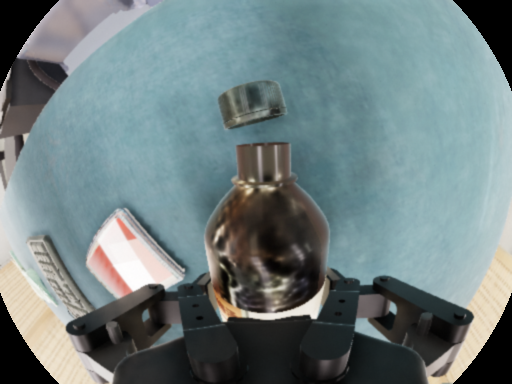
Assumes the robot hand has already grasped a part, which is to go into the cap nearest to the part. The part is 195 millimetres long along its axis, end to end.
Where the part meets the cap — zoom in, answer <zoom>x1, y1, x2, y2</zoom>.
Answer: <zoom>130, 80, 370, 320</zoom>
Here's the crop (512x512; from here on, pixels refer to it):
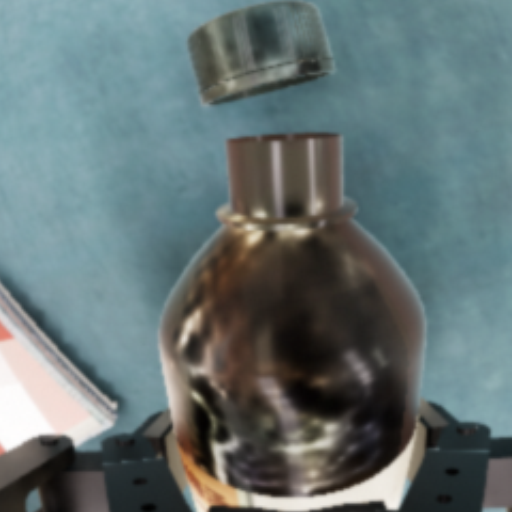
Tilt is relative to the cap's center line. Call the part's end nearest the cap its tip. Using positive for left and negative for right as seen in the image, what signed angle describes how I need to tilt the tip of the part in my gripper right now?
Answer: 11°
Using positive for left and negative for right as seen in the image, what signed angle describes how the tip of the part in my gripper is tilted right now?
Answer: -11°
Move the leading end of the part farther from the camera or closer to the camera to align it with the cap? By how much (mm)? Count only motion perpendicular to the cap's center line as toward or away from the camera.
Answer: Hard to tell from this view: somewhere between 3 mm closer and 26 mm farther. A closer look or another angle would help.
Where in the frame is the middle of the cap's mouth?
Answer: (269, 88)
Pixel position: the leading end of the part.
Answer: (283, 136)
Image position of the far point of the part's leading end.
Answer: (282, 133)
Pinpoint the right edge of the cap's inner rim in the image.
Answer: (330, 73)
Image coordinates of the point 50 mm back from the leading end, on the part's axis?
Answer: (292, 341)
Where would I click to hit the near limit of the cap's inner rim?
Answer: (267, 83)
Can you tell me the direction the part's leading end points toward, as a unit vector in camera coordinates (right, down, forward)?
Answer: [-0.06, -0.95, -0.30]
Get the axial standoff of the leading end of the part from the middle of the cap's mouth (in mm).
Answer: 11 mm
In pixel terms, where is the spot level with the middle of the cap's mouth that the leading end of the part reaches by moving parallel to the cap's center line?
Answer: (270, 87)
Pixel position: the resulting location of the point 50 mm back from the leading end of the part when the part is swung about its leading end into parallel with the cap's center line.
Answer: (331, 335)
